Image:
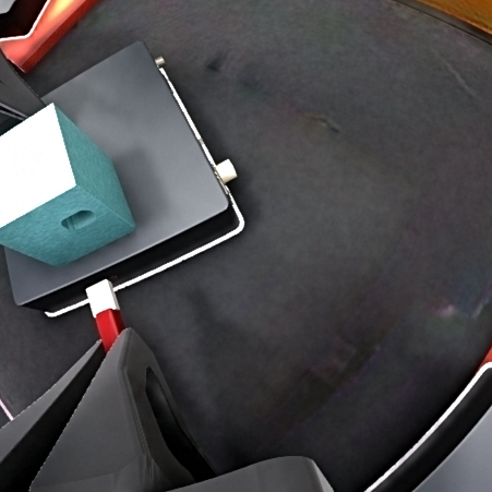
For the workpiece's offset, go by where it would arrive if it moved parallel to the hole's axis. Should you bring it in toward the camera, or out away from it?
In toward the camera
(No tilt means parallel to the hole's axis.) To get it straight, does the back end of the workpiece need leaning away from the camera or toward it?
Away from the camera
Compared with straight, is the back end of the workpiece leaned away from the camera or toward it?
Toward the camera
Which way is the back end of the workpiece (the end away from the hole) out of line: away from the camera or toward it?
Toward it
